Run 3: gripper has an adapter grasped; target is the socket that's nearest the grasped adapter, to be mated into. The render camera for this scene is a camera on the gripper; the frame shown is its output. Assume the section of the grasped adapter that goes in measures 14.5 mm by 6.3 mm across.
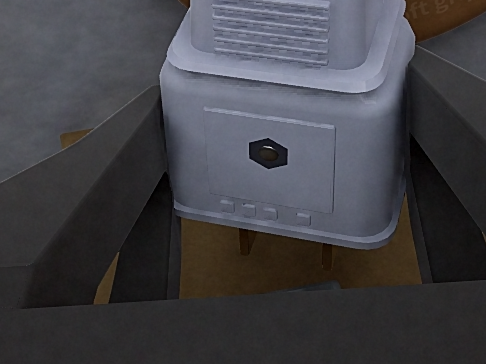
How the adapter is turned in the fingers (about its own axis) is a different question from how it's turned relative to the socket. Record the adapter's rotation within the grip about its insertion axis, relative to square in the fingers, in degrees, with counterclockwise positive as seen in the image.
-15.9°
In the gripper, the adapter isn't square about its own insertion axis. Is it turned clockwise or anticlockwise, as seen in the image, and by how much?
clockwise, 15.9°
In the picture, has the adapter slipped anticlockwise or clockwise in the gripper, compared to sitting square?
clockwise
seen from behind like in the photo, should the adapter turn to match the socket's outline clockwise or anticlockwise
anticlockwise
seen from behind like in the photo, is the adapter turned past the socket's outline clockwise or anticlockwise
clockwise
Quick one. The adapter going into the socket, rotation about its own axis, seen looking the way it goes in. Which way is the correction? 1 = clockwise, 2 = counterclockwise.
2
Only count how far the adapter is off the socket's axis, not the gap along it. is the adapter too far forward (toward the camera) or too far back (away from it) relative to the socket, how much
too far back, 3 mm
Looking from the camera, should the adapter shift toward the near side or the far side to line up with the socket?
Near side
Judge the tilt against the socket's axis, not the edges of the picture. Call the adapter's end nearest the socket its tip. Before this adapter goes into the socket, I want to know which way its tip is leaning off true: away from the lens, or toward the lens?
Away from the lens
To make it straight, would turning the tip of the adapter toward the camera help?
Yes
